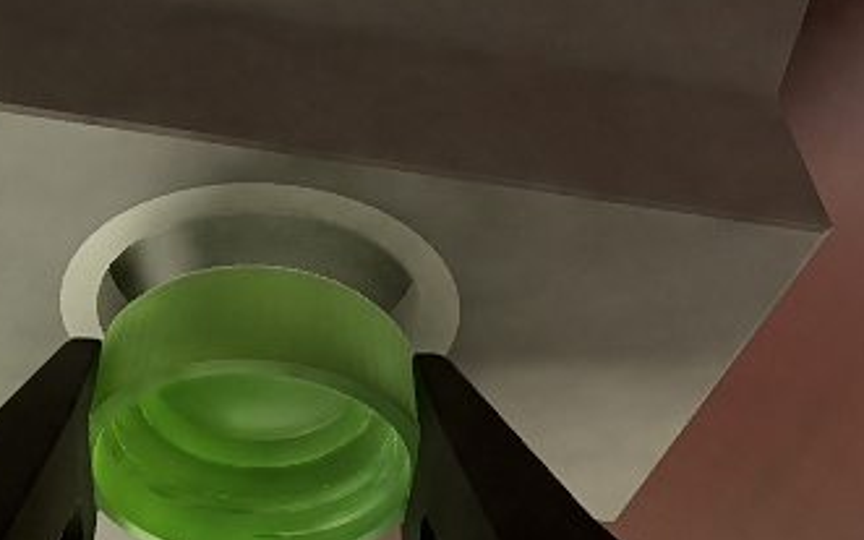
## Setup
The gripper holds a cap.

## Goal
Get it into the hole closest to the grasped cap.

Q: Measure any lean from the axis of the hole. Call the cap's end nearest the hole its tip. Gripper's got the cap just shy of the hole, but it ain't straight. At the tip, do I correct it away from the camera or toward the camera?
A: Toward
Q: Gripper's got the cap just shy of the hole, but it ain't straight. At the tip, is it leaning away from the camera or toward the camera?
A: Away
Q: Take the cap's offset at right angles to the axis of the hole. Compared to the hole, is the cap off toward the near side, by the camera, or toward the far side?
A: Toward the far side, 1.7 mm.
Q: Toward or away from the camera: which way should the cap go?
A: Toward the camera
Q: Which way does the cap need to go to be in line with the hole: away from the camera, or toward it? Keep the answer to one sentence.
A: It needs to go toward the camera.
